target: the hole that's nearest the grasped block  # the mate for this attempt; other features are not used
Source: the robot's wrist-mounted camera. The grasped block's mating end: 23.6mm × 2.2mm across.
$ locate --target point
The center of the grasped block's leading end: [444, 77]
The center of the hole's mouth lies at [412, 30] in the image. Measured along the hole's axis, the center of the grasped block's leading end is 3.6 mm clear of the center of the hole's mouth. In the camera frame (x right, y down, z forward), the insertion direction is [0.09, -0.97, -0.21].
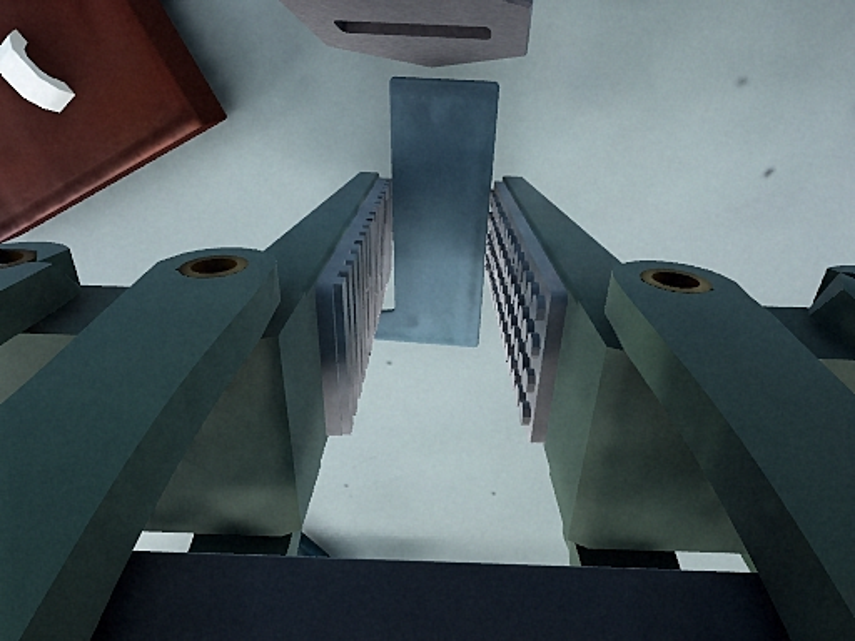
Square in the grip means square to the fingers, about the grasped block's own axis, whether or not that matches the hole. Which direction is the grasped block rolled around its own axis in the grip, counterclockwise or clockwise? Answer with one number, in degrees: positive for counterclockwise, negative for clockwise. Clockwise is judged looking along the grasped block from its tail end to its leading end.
3
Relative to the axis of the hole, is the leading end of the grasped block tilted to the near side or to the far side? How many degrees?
Near side, 18 deg
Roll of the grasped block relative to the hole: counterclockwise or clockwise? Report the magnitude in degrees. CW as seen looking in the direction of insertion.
Clockwise, 6 deg
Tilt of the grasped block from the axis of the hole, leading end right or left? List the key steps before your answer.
Leading end at [444, 77]
50 mm back along its center line: [429, 293]
If it were straight, that would be at [423, 313]
The difference has a component of 6.8 px right
At about 4.13 px/mm, that's 6.8 / 4.13 = 1.6 mm
Its tail end leans asin(1.6 / 50) = 2° that way, so its leading end points left
Answer: Left
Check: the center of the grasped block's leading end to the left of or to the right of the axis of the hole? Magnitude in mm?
Right, 6.8 mm
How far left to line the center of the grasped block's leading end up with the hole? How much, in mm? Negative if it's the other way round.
6.8
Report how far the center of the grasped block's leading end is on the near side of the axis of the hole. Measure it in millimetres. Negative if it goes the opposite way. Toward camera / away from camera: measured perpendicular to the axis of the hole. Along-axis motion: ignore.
-14.8
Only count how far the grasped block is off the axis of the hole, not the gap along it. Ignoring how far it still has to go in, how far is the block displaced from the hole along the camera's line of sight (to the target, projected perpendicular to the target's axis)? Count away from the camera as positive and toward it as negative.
+14.8 mm
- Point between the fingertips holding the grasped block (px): [439, 227]
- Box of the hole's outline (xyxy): [331, 20, 491, 39]
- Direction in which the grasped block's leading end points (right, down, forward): [0.06, -0.86, -0.50]
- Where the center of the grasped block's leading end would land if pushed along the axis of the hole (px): [446, 58]
